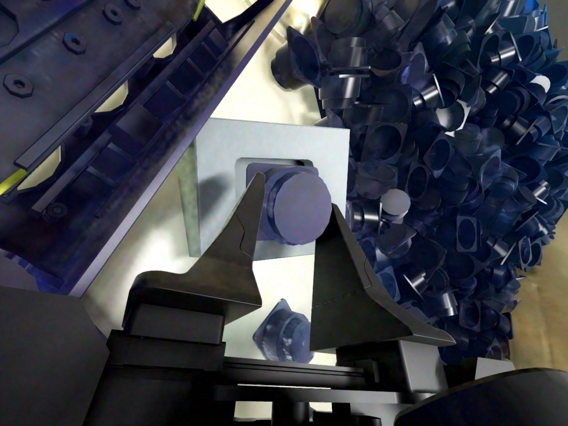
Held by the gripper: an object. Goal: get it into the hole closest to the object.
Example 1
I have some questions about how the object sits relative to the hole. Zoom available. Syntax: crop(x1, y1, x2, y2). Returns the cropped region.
crop(200, 100, 370, 270)
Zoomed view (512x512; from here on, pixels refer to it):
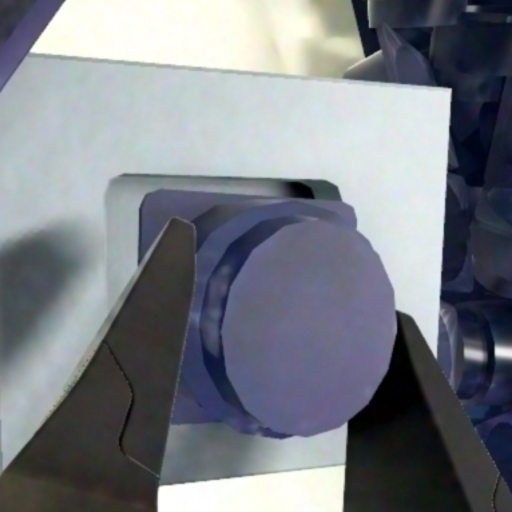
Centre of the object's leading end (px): (246, 309)
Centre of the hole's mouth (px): (228, 302)
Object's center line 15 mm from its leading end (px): (277, 319)
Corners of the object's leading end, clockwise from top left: (139, 188), (353, 202), (338, 413), (133, 423)
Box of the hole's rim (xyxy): [102, 172, 342, 431]
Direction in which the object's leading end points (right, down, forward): [-0.37, -0.15, 0.92]
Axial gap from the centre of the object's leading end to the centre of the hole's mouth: 5.0 mm
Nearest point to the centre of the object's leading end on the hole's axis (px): (237, 305)
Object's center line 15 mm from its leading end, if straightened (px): (276, 319)

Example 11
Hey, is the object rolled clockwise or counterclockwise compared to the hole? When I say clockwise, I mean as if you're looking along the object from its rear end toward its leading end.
Clockwise

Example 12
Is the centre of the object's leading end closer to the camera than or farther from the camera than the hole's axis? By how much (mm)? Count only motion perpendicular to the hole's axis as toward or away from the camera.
2.1 mm farther

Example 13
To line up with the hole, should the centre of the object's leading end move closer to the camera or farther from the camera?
Closer

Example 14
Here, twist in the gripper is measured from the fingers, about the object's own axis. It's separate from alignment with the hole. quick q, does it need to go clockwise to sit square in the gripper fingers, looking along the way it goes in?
yes

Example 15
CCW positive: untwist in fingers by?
-18.8°

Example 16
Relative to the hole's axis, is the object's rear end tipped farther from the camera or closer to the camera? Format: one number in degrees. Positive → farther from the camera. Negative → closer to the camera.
0.7
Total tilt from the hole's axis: 0.9°
